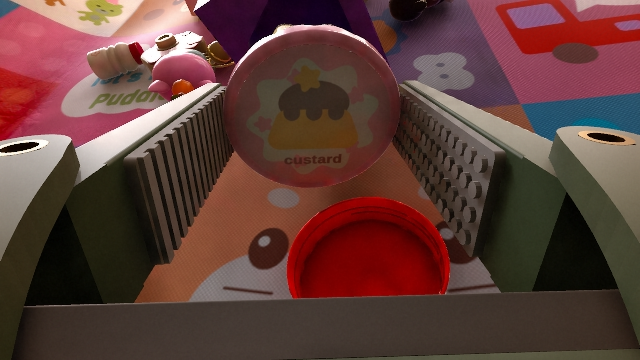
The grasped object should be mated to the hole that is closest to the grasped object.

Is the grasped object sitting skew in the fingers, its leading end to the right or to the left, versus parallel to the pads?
Left
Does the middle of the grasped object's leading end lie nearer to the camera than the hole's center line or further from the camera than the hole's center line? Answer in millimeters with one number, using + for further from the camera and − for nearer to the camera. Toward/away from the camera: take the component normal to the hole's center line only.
-0.7
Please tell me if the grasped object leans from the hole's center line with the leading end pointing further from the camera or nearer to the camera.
Further
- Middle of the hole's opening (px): [303, 45]
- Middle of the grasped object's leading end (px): [306, 70]
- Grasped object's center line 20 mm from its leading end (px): [309, 91]
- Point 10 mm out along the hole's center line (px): [304, 56]
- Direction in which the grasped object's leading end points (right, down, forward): [-0.09, -0.65, 0.76]
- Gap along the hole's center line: 23.3 mm
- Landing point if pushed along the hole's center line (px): [303, 44]
